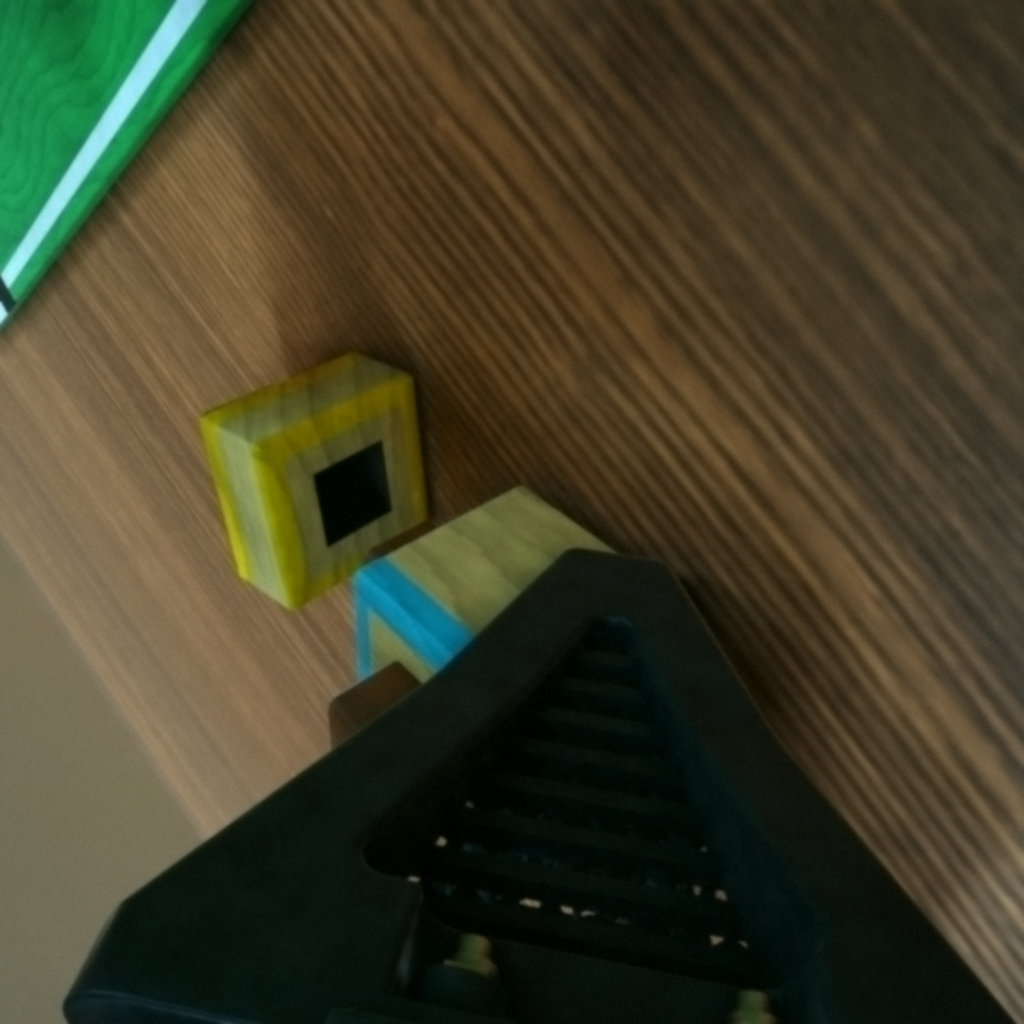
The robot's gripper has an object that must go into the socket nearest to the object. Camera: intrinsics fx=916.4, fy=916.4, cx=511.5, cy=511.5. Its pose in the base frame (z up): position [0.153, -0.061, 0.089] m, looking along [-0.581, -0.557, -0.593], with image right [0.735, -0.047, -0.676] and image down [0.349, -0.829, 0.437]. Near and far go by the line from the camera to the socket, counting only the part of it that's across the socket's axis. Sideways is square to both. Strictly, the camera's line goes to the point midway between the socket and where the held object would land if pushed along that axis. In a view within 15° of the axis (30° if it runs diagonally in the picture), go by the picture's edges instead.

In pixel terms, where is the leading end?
(393, 561)

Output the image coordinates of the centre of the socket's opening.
(354, 493)

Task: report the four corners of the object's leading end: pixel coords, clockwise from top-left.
(357, 547), (427, 512), (426, 573), (360, 610)

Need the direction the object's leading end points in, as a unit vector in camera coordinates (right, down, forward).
[-0.68, -0.50, 0.53]

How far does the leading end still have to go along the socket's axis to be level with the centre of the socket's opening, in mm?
10.3 mm

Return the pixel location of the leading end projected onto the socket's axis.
(396, 515)

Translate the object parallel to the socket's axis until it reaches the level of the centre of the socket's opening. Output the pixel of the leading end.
(352, 537)

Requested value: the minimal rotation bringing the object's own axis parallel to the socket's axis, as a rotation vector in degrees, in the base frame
[0, 4, 9]

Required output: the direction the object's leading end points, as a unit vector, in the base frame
[-0.99, 0.15, -0.07]

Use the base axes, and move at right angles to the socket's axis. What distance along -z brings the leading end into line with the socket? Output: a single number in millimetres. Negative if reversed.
+1.9

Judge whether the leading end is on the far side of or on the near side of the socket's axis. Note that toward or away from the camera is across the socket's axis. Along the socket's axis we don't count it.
Far side

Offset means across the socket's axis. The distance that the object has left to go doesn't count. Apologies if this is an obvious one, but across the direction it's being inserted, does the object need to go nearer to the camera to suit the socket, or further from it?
nearer

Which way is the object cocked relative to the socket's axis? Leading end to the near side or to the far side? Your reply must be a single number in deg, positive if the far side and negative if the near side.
-4

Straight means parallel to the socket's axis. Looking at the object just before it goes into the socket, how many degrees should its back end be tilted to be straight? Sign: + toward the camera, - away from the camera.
+4°

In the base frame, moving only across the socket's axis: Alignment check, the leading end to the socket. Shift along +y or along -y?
+y

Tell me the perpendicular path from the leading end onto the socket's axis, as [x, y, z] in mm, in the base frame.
[0.0, 7.8, -1.9]

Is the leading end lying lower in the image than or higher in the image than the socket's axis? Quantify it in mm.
6.5 mm lower

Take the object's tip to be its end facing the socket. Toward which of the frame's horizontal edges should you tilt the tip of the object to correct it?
Toward the bottom edge

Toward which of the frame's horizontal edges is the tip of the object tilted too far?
Toward the top edge

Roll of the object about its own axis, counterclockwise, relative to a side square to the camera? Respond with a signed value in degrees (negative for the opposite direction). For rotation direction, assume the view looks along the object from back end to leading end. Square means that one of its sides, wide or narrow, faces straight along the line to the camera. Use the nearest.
-33

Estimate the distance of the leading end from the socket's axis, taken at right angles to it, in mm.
8.0

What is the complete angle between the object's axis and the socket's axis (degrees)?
10
